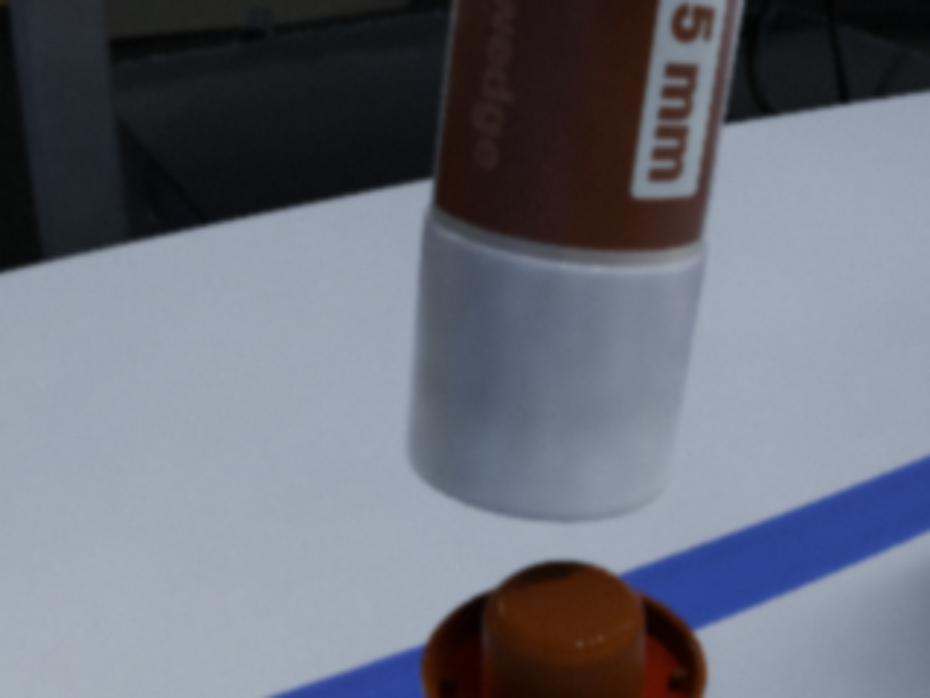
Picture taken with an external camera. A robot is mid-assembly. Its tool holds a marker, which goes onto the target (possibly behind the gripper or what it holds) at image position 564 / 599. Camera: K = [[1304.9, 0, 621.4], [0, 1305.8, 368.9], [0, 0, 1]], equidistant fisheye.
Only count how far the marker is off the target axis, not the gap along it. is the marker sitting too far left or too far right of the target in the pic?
too far left
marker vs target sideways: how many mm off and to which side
2 mm, left
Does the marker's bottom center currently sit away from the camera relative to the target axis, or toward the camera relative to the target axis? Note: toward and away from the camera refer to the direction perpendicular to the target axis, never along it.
Away
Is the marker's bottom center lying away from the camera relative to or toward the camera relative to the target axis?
Away
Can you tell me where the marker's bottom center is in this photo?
(536, 460)
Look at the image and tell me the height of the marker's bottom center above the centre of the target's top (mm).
4 mm
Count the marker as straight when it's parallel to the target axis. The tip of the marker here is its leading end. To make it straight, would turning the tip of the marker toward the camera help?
No
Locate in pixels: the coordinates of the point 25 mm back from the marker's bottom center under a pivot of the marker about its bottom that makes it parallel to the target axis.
(537, 101)
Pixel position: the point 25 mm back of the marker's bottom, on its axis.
(585, 92)
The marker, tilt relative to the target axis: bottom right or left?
Left
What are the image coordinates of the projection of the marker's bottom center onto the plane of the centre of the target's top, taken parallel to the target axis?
(536, 513)
